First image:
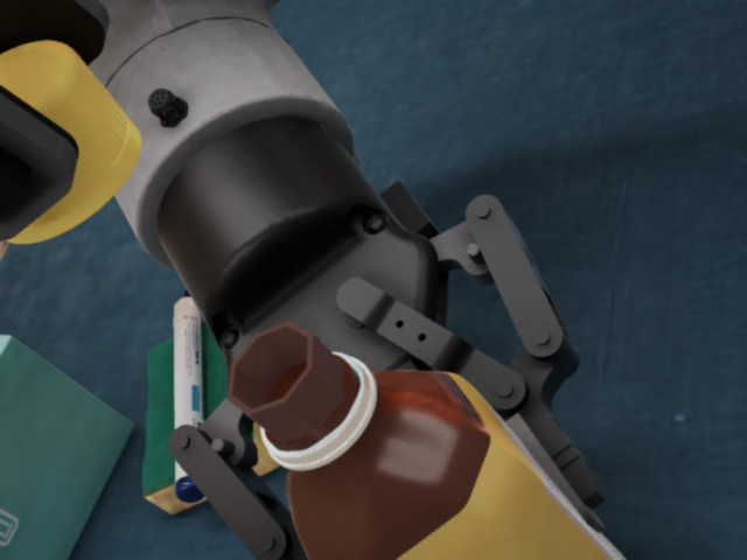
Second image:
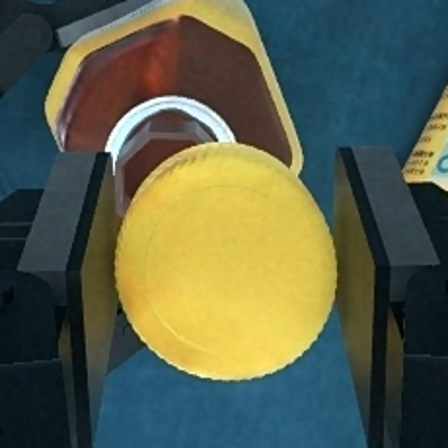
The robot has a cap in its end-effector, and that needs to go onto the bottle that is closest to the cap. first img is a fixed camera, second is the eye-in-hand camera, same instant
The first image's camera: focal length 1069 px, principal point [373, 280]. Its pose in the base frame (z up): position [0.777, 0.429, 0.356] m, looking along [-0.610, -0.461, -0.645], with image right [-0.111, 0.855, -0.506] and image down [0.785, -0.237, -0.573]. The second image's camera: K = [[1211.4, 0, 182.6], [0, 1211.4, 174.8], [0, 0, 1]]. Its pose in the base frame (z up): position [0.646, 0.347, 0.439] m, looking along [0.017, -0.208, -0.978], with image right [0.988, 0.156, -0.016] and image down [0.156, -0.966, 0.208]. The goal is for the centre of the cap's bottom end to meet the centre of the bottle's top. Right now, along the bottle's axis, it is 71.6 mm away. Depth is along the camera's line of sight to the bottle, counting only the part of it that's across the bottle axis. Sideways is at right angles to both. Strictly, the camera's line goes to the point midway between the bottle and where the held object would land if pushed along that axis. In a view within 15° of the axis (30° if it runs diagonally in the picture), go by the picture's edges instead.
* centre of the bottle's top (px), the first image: [269, 366]
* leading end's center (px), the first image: [68, 180]
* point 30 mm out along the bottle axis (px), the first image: [186, 290]
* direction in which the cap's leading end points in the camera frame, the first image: [0.40, 0.61, 0.68]
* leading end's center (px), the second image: [227, 245]
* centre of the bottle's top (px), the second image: [170, 189]
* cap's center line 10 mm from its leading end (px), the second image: [228, 257]
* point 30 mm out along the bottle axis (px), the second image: [166, 226]
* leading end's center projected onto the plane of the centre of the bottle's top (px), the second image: [219, 150]
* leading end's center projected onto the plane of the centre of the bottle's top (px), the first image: [297, 390]

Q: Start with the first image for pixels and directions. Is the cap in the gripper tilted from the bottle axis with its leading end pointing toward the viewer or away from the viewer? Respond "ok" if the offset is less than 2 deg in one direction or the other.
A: away

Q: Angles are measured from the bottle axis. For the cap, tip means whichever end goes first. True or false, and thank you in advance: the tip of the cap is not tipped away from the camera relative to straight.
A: False

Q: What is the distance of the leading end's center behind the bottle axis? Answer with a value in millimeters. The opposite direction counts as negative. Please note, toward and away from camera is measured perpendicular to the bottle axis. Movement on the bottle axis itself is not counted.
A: -12.6

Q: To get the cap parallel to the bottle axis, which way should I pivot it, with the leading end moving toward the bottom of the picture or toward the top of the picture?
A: up

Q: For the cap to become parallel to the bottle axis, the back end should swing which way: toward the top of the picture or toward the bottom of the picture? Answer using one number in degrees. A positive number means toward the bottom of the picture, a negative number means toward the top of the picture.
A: 5.3
